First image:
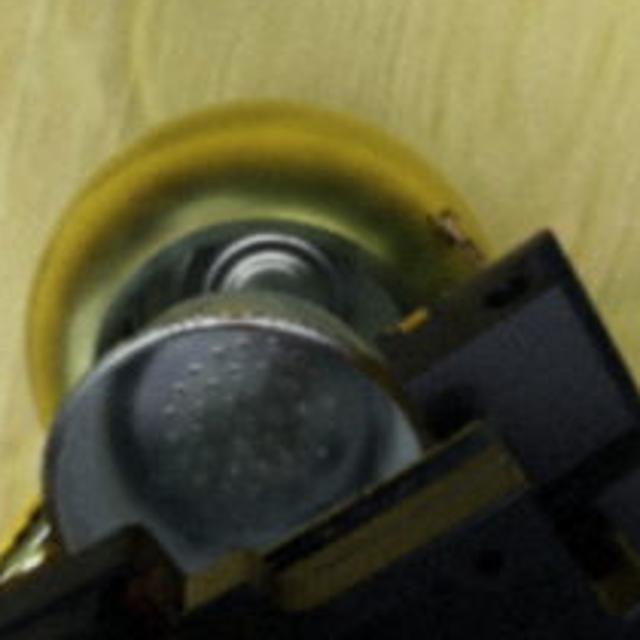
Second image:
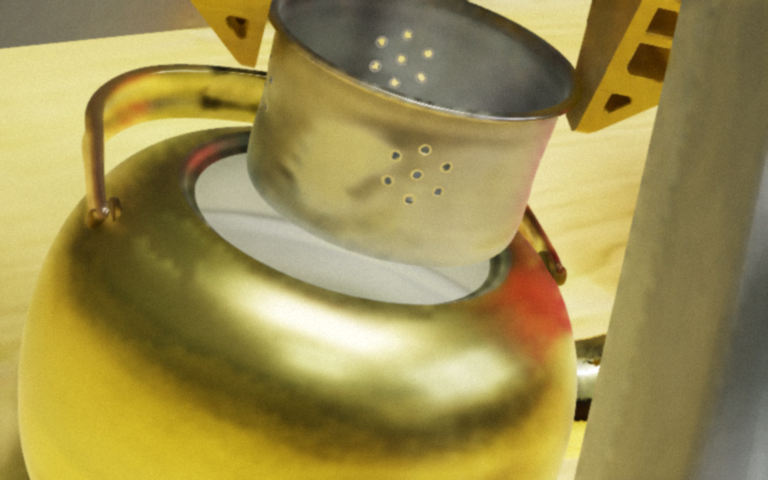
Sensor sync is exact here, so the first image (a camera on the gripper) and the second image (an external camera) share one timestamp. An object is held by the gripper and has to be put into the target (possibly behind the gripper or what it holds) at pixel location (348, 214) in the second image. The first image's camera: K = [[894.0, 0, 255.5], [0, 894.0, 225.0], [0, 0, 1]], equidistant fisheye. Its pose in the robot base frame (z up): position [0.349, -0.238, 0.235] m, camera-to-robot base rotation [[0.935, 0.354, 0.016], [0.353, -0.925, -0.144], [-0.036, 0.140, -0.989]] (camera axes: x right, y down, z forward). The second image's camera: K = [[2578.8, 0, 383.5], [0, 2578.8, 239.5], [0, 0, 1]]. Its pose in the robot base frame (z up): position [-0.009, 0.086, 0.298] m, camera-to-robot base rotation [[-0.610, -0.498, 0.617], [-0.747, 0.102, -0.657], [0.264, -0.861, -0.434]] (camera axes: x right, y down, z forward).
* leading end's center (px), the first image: (248, 424)
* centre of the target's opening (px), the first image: (264, 393)
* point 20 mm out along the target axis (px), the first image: (261, 424)
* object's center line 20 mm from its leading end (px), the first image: (245, 458)
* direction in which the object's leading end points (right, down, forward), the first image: [0.03, -0.14, 0.99]
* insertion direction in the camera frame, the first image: [0.04, -0.14, 0.99]
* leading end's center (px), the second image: (377, 206)
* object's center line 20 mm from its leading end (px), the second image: (399, 130)
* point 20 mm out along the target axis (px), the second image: (371, 138)
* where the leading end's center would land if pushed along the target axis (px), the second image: (375, 212)
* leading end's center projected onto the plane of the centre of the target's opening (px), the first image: (248, 421)

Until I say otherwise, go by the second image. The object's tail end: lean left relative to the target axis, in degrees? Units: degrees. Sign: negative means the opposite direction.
0.3

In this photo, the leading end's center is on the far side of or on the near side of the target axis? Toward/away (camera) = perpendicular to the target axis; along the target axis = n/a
far side

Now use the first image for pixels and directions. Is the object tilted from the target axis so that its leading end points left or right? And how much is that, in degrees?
left, 0.4°
